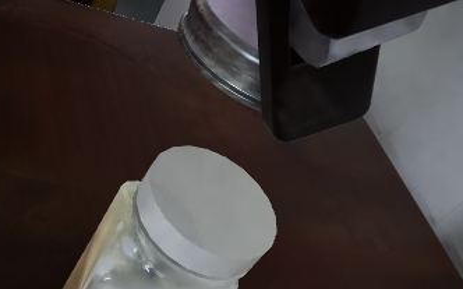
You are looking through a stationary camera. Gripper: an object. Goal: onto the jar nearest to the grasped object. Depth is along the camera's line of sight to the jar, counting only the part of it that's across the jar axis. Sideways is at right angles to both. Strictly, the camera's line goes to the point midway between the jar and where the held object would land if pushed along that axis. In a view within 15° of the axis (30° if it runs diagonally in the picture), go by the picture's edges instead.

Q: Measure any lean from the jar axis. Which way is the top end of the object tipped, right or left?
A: It's tipped left.

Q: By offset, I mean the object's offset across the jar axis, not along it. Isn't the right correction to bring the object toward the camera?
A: Yes

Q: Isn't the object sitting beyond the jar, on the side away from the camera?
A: Yes

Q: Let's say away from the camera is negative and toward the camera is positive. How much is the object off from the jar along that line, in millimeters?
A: -9.4 mm

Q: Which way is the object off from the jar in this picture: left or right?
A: left
